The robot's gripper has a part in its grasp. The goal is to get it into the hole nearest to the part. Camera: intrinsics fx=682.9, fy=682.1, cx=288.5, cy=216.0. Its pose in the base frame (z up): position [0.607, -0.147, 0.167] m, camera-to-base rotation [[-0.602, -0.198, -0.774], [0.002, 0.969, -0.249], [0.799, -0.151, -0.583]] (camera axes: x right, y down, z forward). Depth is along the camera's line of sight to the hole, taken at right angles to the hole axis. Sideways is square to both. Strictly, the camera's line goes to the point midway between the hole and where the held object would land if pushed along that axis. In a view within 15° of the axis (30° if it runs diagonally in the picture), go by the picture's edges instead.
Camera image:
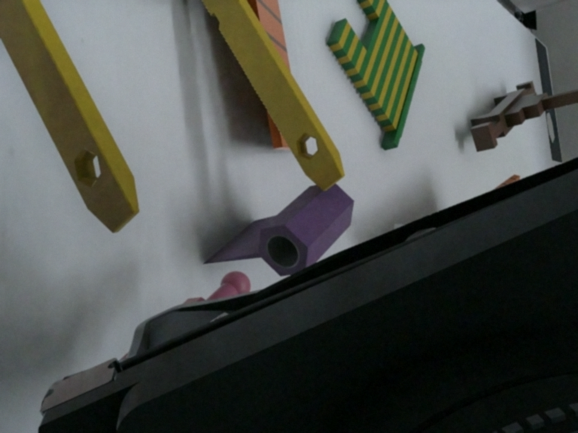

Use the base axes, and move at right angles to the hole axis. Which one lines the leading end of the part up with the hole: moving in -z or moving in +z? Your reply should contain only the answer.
+z
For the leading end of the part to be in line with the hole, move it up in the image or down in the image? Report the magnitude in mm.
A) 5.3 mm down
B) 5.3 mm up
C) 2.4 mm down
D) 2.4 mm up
C
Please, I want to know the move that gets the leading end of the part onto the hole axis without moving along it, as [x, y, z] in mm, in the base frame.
[-1.2, 1.6, 1.3]
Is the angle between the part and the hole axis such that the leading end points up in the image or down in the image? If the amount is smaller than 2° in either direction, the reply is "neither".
neither
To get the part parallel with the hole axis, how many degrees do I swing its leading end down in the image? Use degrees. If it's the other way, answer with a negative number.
0
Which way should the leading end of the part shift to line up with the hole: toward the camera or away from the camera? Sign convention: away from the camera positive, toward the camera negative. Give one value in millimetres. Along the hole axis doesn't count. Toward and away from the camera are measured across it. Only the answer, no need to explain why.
-0.2
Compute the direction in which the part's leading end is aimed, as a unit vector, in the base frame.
[-0.79, -0.61, 0.00]
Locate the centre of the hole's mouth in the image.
[282, 251]
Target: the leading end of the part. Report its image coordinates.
[243, 278]
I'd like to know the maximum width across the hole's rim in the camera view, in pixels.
35
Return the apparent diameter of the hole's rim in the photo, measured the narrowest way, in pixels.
25
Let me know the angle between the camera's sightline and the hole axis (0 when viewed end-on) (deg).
42
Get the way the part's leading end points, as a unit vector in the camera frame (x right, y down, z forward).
[0.48, -0.43, 0.76]
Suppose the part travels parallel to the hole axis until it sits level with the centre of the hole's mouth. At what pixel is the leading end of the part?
[277, 246]
